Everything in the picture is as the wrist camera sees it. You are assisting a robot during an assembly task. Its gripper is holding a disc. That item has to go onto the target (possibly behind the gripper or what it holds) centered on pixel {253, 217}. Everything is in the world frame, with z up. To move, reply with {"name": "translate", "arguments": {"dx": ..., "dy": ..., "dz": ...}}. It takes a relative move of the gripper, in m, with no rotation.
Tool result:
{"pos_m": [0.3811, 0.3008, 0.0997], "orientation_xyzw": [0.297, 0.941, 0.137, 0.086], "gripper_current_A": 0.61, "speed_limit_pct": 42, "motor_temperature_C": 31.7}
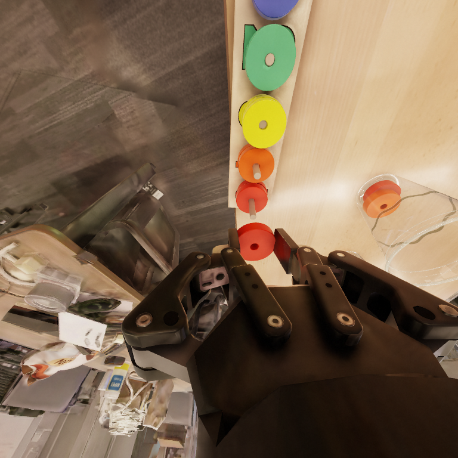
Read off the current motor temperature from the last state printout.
31.7 C

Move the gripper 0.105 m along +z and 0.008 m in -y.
{"name": "translate", "arguments": {"dx": 0.0000, "dy": -0.0080, "dz": 0.1050}}
